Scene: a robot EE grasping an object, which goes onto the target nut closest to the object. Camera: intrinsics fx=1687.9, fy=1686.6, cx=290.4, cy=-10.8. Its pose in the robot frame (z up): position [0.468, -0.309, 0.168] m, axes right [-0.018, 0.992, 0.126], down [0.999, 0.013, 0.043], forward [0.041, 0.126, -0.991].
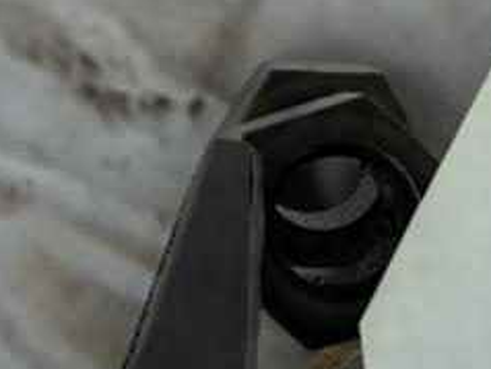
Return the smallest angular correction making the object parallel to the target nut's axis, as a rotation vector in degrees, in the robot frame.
[1, 5, 0]
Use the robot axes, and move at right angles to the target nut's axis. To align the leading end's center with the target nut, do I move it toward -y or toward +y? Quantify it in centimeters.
+y, 0.20 cm
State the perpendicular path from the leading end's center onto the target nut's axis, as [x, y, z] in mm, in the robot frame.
[-2.3, 2.0, 0.0]
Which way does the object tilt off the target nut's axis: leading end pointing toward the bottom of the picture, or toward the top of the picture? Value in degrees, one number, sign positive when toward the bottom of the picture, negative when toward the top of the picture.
5
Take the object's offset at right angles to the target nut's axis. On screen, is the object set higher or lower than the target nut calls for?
lower
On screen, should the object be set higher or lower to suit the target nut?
higher
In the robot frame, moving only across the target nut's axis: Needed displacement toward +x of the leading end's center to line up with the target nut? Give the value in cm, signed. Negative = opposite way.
-0.23
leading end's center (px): (318, 211)
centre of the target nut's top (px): (323, 171)
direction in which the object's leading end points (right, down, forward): [-0.15, 0.04, 0.99]
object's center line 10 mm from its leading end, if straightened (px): (334, 230)
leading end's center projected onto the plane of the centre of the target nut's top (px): (304, 193)
